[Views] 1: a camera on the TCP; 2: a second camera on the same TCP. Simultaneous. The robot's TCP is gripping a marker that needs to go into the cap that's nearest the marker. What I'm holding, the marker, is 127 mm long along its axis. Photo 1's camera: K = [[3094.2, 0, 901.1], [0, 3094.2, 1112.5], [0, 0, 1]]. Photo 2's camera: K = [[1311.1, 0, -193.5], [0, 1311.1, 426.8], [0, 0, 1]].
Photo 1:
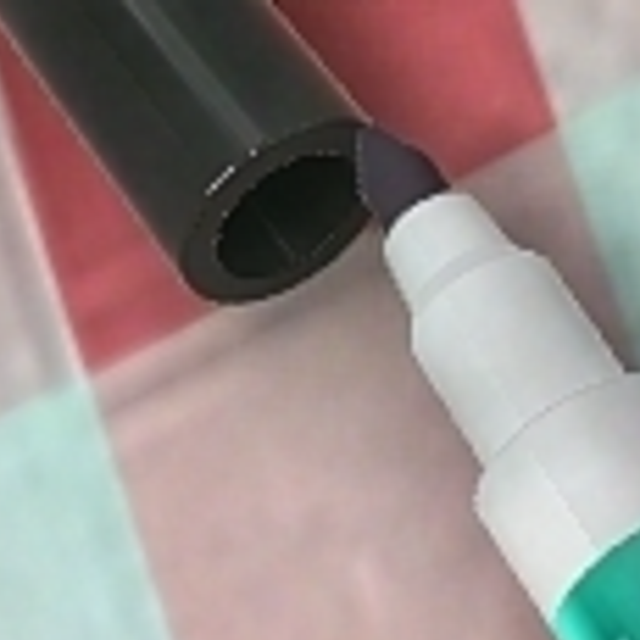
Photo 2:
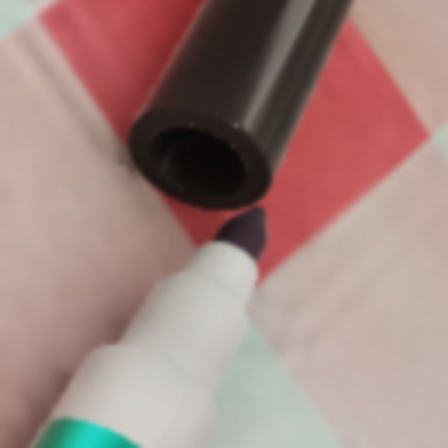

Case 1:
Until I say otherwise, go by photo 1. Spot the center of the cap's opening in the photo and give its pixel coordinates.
(288, 217)
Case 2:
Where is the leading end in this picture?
(365, 130)
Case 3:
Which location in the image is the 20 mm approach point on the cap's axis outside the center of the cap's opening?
(459, 439)
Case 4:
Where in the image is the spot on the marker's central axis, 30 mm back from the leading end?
(603, 494)
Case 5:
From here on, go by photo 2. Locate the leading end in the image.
(259, 209)
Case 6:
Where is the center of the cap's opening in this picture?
(196, 163)
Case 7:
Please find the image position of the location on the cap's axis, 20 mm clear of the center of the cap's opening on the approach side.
(122, 305)
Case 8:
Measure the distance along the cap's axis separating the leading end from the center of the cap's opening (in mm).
0.9 mm
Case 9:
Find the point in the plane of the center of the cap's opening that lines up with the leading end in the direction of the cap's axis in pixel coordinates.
(262, 203)
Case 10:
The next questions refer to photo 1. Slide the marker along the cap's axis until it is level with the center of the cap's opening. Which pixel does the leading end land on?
(357, 120)
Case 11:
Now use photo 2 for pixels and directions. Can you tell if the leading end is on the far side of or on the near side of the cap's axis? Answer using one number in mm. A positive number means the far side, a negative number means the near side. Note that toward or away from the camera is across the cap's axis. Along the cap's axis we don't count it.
+1.9
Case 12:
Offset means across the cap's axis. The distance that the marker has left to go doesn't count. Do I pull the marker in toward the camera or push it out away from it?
Pull it in toward the camera, 1.9 mm.
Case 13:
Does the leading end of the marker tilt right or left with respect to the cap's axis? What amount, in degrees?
Right, 4 degrees
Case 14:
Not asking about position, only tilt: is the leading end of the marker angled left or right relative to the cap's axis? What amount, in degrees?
Right, 4 degrees
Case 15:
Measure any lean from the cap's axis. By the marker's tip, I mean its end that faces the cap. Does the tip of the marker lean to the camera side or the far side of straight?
It leans to the far side, by 2°.
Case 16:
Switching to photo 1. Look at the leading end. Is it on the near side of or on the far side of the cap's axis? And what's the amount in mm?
Near side, 4.0 mm
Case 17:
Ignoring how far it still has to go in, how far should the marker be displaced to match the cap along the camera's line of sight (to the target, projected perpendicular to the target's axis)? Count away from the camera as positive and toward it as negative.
+4.0 mm
